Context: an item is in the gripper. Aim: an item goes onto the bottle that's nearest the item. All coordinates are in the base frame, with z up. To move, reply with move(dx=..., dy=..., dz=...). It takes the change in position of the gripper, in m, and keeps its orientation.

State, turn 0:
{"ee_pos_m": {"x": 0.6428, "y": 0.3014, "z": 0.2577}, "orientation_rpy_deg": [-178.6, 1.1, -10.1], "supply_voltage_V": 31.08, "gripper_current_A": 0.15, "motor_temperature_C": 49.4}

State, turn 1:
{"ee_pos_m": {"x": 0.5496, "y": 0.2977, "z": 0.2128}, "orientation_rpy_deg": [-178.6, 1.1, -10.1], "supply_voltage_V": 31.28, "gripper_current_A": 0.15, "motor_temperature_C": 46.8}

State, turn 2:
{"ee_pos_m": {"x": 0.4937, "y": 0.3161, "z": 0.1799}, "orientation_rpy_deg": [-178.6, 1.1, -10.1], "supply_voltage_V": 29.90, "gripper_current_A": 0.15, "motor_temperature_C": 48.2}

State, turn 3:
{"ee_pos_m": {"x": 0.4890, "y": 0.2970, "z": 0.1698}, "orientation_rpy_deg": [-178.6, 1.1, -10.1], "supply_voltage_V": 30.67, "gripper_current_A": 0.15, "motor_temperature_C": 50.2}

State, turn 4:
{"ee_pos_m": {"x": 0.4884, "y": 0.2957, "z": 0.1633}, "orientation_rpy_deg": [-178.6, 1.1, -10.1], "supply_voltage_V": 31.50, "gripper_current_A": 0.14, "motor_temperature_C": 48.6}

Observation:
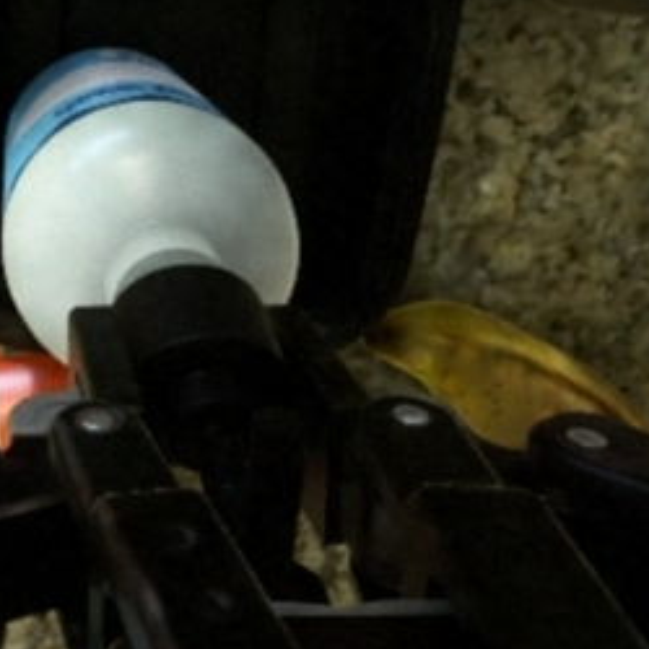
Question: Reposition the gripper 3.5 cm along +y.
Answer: move(dx=0.0000, dy=0.0350, dz=0.0000)
